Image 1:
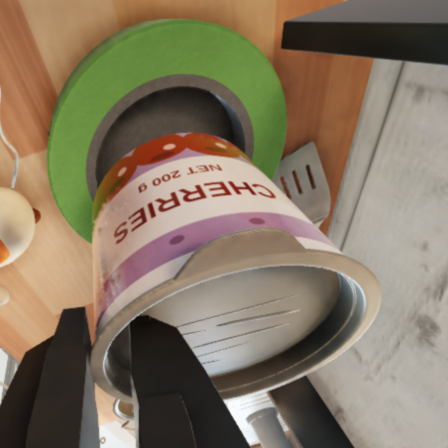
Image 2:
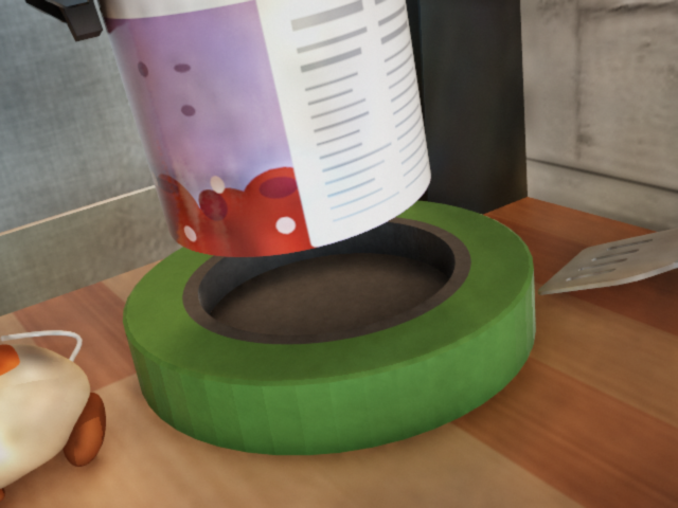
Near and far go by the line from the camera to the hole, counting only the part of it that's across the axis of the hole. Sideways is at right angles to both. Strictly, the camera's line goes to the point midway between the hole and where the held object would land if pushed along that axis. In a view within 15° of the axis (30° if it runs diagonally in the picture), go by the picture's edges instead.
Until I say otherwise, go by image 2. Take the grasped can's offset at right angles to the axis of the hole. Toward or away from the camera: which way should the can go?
Away from the camera
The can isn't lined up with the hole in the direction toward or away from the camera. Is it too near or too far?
Too near
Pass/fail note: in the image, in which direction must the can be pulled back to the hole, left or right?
Right
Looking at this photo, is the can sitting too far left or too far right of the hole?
It's sitting too far left.
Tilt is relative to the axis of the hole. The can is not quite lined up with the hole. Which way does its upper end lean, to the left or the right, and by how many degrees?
To the left, 4°
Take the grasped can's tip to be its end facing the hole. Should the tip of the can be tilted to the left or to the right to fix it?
The tip should be tilted to the left.
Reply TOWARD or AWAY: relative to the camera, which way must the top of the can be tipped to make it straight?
AWAY
